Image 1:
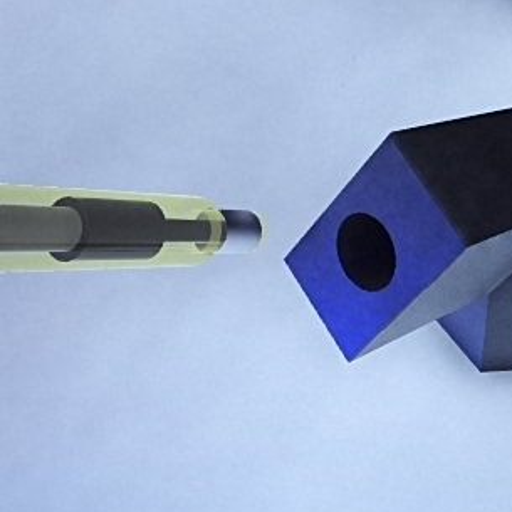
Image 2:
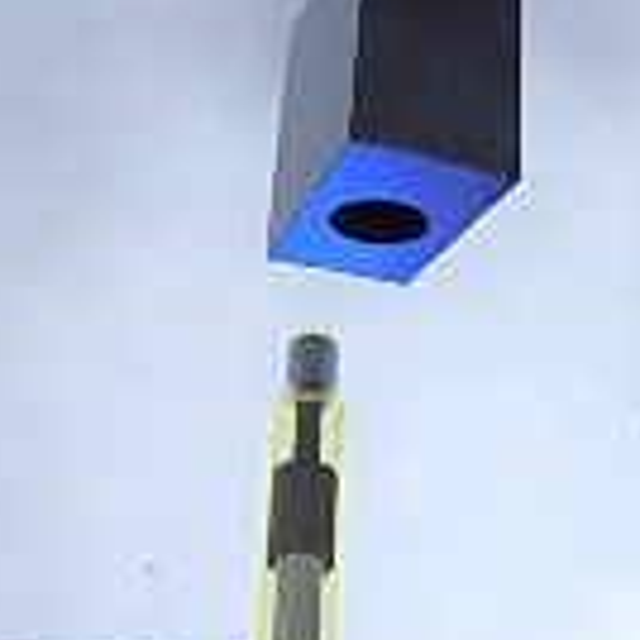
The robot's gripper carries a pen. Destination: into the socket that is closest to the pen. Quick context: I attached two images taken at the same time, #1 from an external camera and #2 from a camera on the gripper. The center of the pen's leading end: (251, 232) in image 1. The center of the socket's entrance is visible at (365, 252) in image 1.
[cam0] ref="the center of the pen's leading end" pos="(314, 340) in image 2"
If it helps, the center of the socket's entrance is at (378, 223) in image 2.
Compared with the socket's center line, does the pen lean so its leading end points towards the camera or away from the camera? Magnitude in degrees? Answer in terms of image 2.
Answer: away, 18°
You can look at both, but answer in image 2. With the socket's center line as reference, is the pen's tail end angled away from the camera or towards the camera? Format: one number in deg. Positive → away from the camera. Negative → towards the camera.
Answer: -18
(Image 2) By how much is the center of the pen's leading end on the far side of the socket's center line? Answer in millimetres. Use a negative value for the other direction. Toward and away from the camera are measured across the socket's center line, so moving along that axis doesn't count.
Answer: -4.5
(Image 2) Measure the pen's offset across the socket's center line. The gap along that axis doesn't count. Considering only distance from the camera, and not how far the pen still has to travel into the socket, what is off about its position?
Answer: It is too close to the camera
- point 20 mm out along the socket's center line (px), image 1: (269, 286)
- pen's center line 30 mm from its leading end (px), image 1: (73, 229)
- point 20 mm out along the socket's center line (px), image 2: (370, 361)
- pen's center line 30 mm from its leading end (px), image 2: (300, 555)
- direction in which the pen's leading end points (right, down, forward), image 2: [0.00, -0.89, 0.45]
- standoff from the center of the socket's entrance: 19.2 mm
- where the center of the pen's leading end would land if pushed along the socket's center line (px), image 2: (324, 204)
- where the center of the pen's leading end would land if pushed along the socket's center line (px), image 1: (345, 205)
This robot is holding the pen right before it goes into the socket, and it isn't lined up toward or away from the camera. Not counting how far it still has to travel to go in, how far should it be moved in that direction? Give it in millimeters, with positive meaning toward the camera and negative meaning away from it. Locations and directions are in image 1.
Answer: +1.2 mm
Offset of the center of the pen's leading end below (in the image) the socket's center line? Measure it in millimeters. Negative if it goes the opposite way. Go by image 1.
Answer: -8.5
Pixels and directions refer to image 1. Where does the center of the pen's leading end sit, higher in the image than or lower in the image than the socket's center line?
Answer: higher
